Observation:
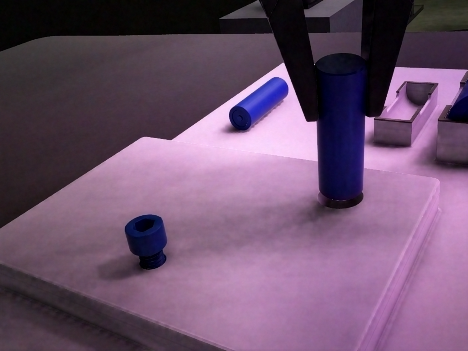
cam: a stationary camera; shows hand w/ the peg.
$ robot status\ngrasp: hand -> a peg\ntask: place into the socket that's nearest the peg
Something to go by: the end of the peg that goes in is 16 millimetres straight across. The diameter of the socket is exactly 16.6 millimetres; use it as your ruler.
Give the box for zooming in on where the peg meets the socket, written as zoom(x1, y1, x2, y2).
zoom(188, 0, 468, 280)
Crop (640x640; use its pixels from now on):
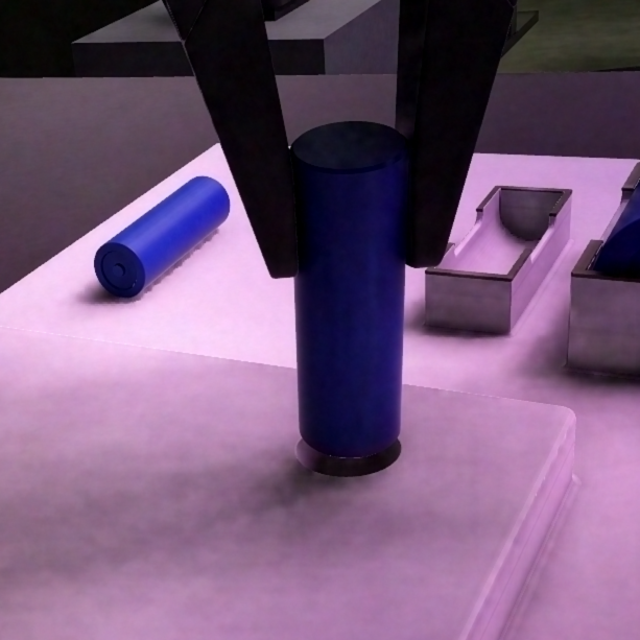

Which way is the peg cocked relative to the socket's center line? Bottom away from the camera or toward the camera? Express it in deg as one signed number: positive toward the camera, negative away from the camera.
-8

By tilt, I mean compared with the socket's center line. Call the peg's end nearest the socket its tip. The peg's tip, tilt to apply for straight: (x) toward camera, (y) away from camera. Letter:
x

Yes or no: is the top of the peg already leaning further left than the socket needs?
no

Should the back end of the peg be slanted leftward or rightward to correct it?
It should be slanted leftward.

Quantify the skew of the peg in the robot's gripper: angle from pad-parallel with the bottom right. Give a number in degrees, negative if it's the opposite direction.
0

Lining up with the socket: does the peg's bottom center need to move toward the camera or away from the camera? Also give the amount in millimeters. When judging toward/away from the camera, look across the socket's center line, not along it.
Away, 2.3 mm

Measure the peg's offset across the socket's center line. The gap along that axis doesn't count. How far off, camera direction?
2.3 mm too close to the camera.
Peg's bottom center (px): [349, 428]
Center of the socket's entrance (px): [347, 448]
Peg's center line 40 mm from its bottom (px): [347, 205]
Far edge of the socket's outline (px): [346, 422]
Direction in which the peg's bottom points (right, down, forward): [0.13, 0.80, 0.59]
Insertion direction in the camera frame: [0.14, 0.87, 0.47]
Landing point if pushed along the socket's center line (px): [350, 455]
